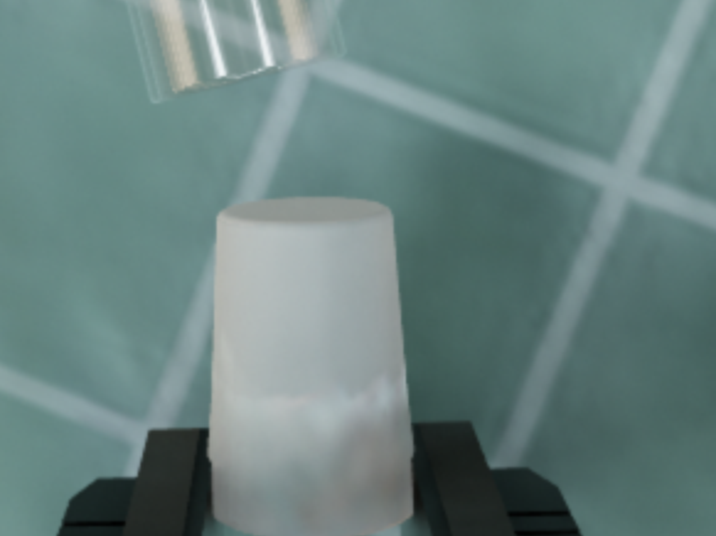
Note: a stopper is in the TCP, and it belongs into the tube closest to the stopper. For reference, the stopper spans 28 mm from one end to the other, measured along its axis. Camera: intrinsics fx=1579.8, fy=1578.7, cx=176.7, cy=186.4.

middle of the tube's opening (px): (248, 78)
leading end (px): (304, 208)
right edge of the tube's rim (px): (338, 56)
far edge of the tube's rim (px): (249, 78)
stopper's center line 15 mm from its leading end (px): (308, 369)
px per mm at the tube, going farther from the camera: 0.1
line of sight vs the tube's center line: 90°
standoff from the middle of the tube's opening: 12.7 mm
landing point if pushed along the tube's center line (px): (270, 72)
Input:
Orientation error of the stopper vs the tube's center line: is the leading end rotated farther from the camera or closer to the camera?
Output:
closer
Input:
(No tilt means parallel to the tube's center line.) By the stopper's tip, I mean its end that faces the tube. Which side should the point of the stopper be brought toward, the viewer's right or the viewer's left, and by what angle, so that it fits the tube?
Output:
The viewer's left, 12°
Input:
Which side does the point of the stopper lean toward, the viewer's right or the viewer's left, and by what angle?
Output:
The viewer's right, 12°
